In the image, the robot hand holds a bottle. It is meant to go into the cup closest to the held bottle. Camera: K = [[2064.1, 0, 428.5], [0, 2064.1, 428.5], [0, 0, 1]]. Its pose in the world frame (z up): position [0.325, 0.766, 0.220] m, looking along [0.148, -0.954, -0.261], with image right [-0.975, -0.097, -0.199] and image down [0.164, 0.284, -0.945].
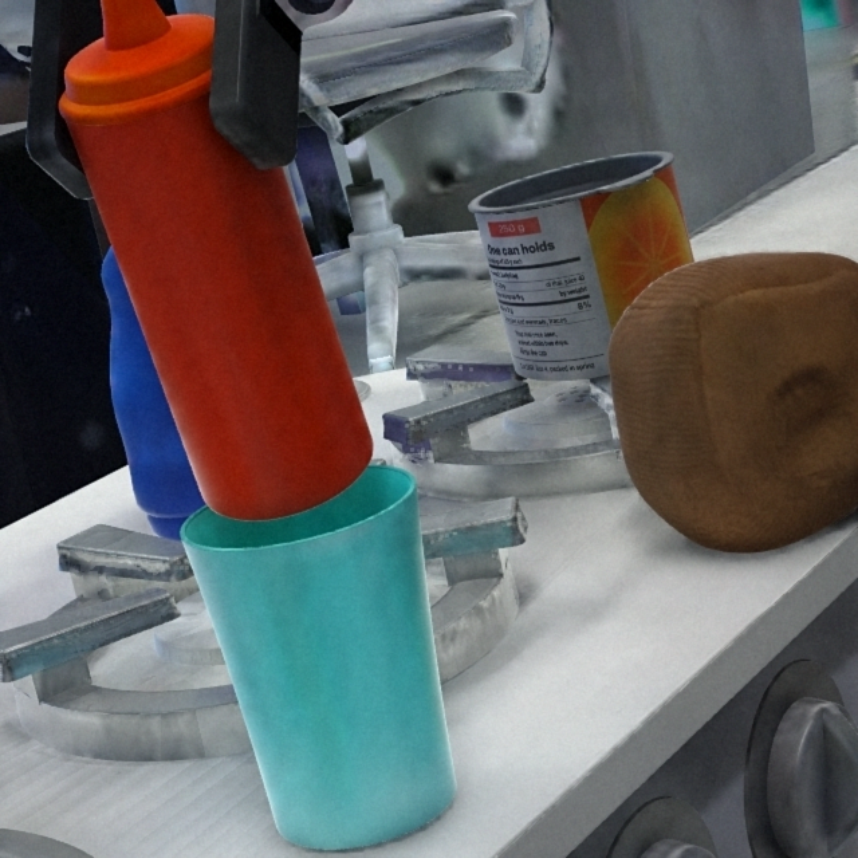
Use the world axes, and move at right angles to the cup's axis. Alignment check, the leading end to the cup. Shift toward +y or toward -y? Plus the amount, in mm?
0.1 mm -y

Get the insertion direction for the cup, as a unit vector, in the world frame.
[0.00, 0.00, -1.00]

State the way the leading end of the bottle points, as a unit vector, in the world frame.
[-0.04, -0.26, -0.96]

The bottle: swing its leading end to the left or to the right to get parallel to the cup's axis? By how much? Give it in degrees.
6° left

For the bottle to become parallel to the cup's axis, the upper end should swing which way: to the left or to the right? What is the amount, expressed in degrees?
6° right

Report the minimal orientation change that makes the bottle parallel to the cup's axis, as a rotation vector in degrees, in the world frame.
[15, -2, 0]

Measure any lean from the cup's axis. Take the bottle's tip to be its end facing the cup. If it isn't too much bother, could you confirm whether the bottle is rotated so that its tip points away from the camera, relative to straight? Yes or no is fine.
Yes

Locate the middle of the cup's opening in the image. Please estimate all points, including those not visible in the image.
(297, 505)

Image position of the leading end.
(289, 471)

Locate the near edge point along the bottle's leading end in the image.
(301, 516)

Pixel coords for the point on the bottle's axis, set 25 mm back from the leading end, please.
(251, 365)

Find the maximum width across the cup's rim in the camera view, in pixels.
230

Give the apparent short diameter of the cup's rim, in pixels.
65

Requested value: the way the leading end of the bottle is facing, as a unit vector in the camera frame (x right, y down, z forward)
[0.25, 0.83, 0.50]

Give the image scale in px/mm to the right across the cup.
5.0

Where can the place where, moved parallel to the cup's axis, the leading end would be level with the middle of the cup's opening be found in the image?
(296, 505)

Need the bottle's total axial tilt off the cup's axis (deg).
15
